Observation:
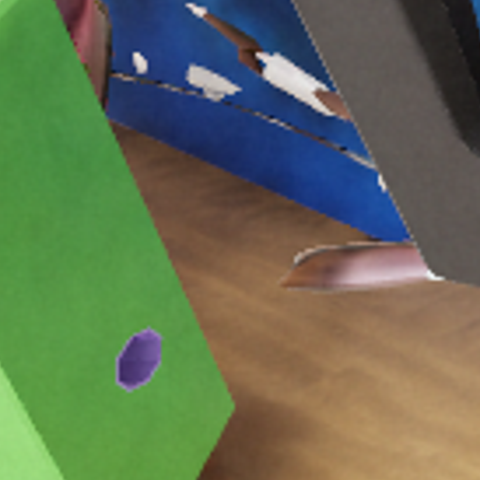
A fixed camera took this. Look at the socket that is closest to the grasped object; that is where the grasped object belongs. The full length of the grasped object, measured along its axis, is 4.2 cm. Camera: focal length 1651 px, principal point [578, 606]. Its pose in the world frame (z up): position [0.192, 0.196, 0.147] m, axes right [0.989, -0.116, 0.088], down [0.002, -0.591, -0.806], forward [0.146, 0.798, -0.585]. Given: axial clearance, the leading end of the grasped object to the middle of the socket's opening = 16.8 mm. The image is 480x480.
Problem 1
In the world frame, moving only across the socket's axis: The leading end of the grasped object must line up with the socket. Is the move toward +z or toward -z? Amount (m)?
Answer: -z, 0.007 m
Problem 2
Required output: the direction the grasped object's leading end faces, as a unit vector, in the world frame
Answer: [-0.86, 0.42, -0.28]
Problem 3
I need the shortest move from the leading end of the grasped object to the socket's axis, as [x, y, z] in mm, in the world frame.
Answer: [0.5, -3.7, -6.9]
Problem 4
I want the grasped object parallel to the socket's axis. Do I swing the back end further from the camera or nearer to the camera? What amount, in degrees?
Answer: further, 5°
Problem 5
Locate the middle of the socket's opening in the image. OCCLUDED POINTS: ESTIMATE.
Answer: [139, 359]
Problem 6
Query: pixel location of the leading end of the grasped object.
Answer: [285, 270]
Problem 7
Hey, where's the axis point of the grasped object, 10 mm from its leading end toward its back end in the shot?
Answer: [376, 264]
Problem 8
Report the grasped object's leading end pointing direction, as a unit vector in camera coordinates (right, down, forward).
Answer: [-0.93, -0.02, 0.37]
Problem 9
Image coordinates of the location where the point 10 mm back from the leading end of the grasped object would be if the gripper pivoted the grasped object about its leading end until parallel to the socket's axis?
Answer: [380, 264]
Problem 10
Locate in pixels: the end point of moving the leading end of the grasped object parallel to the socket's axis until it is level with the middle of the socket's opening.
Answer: [133, 279]
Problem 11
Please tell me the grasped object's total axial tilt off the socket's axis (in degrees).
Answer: 5°
